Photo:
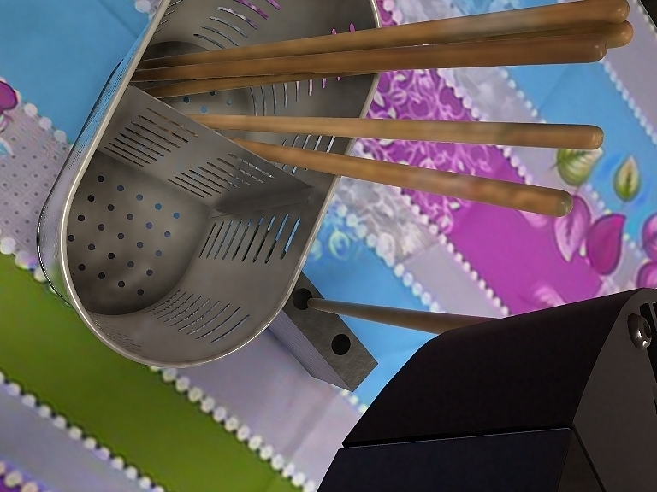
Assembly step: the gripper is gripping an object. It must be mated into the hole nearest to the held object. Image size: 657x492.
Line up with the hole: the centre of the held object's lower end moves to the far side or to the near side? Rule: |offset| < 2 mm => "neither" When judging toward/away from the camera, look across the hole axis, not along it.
Near side
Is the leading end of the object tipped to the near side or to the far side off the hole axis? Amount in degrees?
Far side, 9°
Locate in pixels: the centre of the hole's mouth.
(302, 299)
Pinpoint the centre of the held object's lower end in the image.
(310, 302)
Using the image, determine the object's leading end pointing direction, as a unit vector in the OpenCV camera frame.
[-0.31, 0.04, 0.95]
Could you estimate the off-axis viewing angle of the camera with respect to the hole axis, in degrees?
25°
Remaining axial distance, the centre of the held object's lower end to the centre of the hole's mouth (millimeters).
2 mm
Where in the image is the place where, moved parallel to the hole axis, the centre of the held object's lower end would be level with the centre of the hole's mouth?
(307, 302)
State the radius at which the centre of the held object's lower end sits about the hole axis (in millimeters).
3 mm
